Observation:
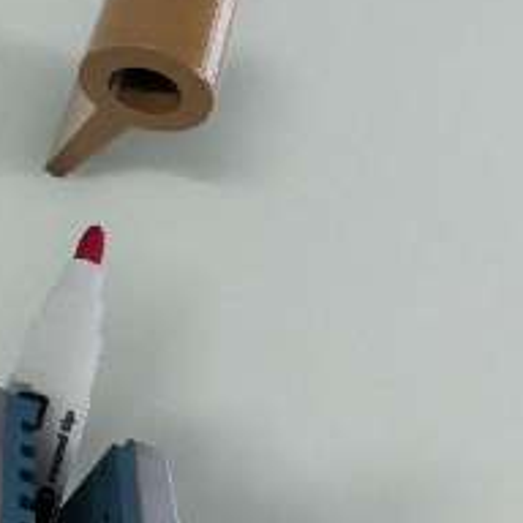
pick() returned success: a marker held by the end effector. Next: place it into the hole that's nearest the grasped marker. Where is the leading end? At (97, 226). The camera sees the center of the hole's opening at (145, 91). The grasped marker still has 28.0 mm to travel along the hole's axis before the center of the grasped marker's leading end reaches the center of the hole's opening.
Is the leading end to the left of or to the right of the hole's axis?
left
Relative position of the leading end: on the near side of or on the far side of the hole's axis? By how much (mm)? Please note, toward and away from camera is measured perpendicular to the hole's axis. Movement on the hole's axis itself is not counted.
near side, 1.6 mm
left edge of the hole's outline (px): (108, 80)
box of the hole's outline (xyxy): [107, 67, 182, 114]
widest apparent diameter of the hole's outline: 77 px
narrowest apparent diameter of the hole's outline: 43 px
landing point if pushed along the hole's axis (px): (142, 84)
